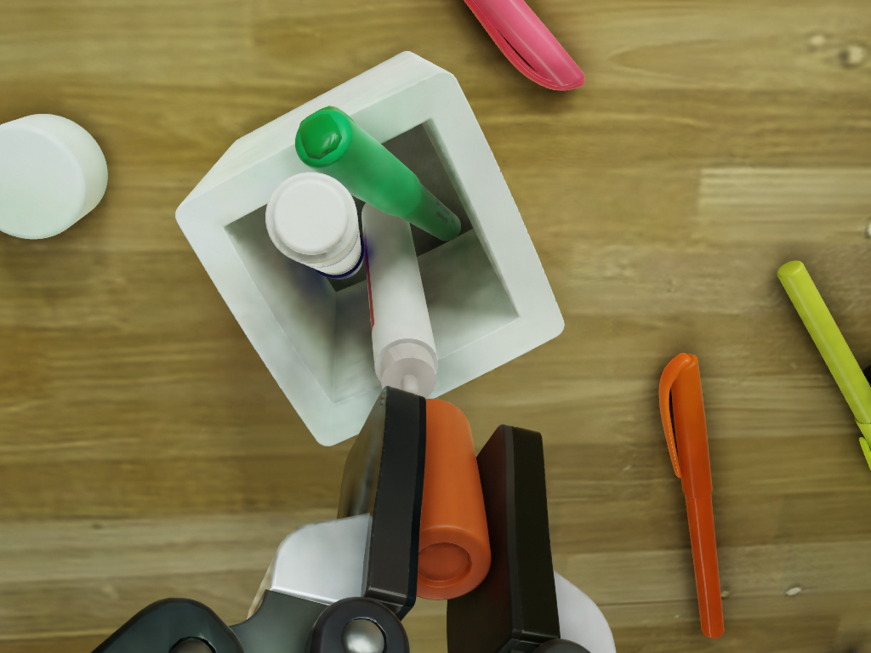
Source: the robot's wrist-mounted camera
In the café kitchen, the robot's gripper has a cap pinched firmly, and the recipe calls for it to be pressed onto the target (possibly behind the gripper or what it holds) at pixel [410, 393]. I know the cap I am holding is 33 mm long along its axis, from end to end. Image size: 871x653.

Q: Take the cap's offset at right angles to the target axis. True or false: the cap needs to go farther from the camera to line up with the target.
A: True
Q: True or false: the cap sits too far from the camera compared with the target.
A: False
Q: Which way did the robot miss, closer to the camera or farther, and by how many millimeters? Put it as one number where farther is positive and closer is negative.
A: -3 mm
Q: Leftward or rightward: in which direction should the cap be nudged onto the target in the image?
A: Leftward
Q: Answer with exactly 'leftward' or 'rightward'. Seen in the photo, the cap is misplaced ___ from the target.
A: rightward
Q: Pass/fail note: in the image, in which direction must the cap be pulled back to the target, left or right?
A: Left
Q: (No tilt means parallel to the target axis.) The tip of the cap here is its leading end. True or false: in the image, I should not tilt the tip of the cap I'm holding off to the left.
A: False
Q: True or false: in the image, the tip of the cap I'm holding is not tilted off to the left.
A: True
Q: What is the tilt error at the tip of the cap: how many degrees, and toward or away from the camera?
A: 5.8° toward the camera
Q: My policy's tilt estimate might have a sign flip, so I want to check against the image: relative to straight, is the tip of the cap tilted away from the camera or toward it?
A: The tip is tilted toward the camera.
